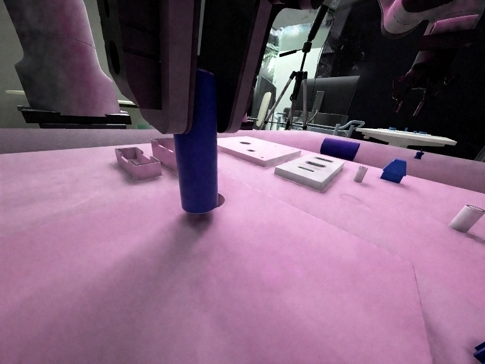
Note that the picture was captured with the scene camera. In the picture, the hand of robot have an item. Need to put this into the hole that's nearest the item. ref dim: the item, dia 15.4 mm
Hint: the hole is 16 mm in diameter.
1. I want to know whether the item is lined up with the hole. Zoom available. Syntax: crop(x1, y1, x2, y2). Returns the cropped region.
crop(30, 100, 250, 320)
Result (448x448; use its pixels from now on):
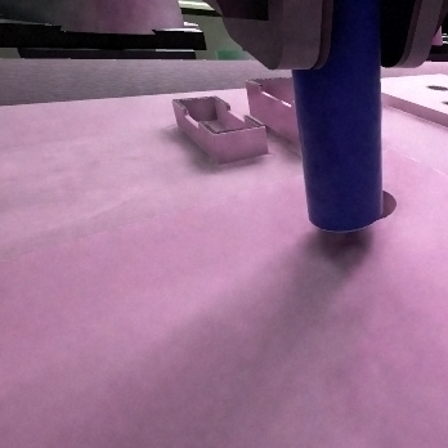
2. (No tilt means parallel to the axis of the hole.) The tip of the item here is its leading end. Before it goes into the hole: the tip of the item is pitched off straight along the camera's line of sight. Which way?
Toward the lens
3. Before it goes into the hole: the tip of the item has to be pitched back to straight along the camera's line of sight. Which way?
Away from the lens
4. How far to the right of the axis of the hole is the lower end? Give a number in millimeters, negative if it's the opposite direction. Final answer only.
-4.0
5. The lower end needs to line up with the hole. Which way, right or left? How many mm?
Right, 4.0 mm
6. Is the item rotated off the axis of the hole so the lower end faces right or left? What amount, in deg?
Right, 3 degrees
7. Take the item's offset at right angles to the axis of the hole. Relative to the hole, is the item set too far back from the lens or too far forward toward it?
Too far forward toward the lens, 11.0 mm.
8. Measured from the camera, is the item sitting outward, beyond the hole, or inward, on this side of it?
Inward
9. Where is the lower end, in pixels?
(346, 214)
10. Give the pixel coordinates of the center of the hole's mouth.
(364, 202)
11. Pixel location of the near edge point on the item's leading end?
(345, 234)
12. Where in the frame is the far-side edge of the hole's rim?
(363, 187)
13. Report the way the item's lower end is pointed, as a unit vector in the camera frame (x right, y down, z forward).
[-0.05, 0.93, 0.37]
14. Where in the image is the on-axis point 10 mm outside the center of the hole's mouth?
(364, 167)
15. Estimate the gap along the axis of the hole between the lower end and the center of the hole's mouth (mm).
4.1 mm
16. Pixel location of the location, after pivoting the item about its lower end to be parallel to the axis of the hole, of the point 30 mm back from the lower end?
(344, 71)
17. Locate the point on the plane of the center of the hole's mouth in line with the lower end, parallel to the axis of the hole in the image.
(347, 229)
